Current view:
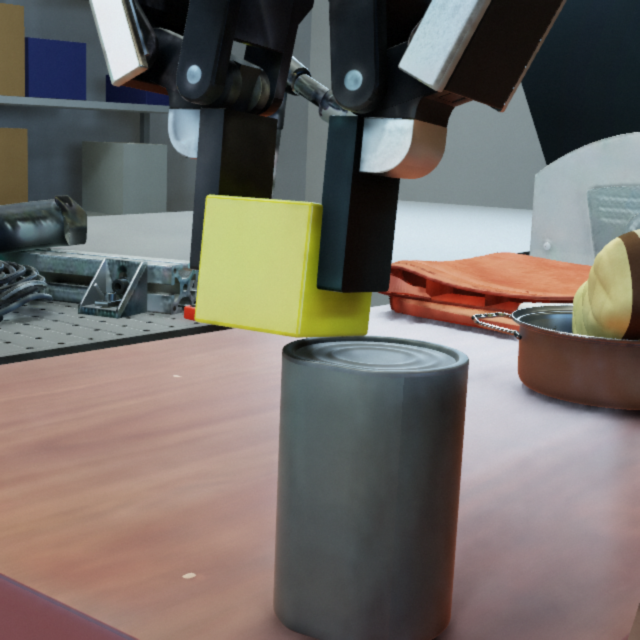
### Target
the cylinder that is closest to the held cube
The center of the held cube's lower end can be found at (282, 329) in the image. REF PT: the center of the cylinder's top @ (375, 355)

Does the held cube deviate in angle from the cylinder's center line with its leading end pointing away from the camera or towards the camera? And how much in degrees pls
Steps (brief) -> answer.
If it were straight, the held cube would be seen about 80° from end-on
It's seen about 85° from end-on
Its back end leans 85 - 80 = 5° away from the camera, so its leading end points towards the camera
=> 5 degrees towards
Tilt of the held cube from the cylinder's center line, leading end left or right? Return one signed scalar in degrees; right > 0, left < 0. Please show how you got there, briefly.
Leading end at (282, 329)
20 mm back along its center line: (291, 242)
If it were straight, that would be at (285, 242)
The difference has a component of 4.9 px right
At about 4.38 px/mm, that's 4.9 / 4.38 = 1.1 mm
Its back end leans asin(1.1 / 20) = 3° that way, so its leading end points left
=> -3
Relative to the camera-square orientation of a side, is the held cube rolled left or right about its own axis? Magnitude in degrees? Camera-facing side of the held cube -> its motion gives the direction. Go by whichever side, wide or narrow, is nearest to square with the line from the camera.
34 degrees left
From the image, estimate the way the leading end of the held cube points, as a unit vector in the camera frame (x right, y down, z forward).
[-0.10, 0.99, 0.07]
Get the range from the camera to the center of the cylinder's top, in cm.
24.5 cm
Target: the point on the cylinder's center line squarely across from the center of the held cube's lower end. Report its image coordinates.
(376, 333)
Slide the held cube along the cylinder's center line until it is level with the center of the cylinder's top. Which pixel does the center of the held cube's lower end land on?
(281, 351)
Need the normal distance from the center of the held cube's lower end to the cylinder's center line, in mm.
21.7
